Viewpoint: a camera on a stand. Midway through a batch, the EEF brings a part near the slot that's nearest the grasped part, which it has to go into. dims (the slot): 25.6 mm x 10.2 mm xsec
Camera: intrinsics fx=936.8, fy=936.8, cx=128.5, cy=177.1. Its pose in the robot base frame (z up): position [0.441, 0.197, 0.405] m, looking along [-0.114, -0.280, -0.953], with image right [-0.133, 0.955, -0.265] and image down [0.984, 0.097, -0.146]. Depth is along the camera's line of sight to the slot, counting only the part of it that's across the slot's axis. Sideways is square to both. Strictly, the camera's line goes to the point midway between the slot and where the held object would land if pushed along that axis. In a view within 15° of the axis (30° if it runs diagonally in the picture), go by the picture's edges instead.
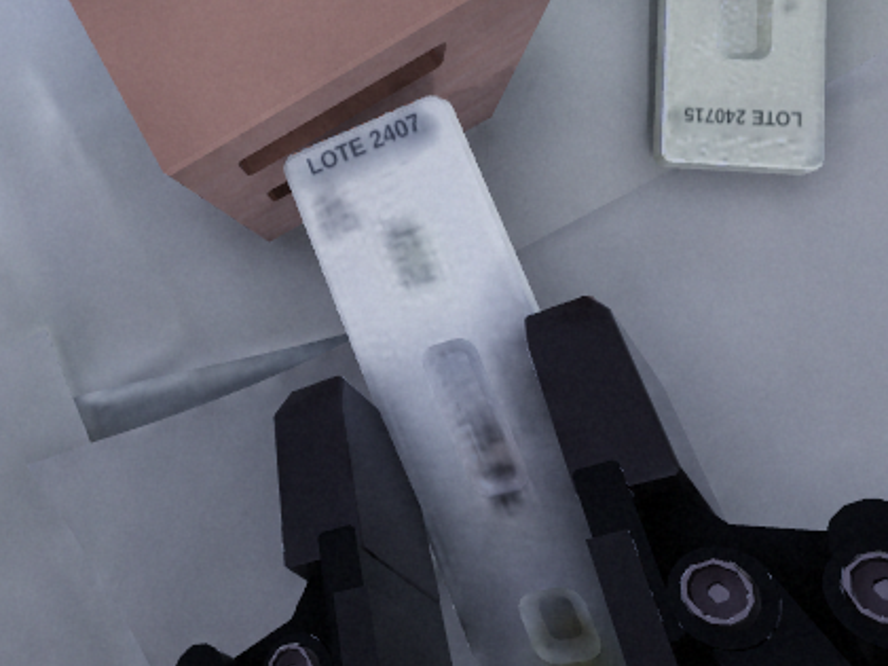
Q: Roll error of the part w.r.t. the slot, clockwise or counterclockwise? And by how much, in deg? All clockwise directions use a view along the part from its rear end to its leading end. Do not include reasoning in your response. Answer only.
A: counterclockwise, 16°
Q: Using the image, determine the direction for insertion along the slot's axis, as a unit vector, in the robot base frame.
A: [-0.81, -0.59, 0.00]
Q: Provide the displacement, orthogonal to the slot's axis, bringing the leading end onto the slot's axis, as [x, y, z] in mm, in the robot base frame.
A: [0.7, -1.0, 4.6]
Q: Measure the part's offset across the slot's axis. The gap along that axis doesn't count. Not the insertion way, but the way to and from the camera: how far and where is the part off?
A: 4.7 mm too far from the camera
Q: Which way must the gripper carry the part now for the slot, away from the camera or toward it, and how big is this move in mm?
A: Toward the camera, 4.7 mm.
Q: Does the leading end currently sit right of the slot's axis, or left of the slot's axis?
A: right
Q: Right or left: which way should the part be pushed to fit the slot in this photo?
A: It should be pushed to the left.
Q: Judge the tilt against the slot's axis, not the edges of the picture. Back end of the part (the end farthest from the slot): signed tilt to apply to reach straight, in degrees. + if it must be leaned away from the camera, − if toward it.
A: -2°
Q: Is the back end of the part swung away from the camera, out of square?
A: Yes
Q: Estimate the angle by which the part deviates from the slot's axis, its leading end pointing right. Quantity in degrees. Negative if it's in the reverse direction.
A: 9
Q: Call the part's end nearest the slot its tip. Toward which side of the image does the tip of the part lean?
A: Right
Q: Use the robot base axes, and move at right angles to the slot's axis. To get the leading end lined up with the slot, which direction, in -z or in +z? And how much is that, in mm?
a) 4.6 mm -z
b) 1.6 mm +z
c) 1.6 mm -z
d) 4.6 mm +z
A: d
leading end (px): [360, 126]
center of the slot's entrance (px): [341, 112]
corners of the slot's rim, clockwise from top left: [235, 163], [447, 39], [442, 65], [249, 176]
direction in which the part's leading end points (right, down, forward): [-0.33, -0.93, 0.18]
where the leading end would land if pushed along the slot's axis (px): [353, 115]
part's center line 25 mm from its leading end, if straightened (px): [478, 317]
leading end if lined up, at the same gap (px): [348, 124]
